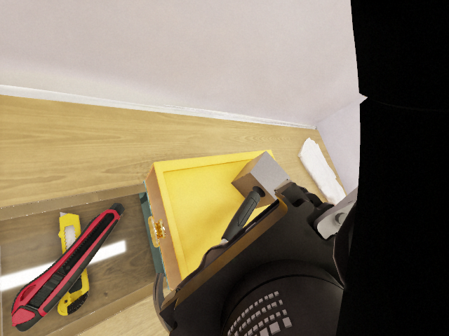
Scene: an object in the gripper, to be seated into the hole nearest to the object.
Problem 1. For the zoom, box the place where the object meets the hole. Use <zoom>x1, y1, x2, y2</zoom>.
<zoom>200, 140, 300, 240</zoom>
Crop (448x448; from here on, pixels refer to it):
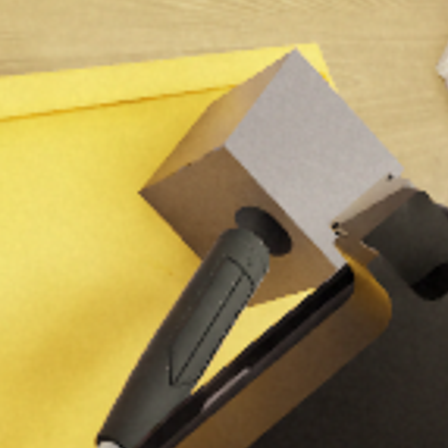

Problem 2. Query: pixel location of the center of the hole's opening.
(263, 231)

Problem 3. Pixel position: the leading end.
(247, 247)

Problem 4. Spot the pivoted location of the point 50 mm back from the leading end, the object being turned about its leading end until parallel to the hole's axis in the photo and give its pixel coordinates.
(170, 368)

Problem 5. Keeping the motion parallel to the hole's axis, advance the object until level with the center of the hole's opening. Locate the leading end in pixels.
(258, 228)

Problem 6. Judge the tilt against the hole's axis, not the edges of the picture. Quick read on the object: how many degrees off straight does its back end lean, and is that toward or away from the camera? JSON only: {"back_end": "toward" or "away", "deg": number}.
{"back_end": "toward", "deg": 7}
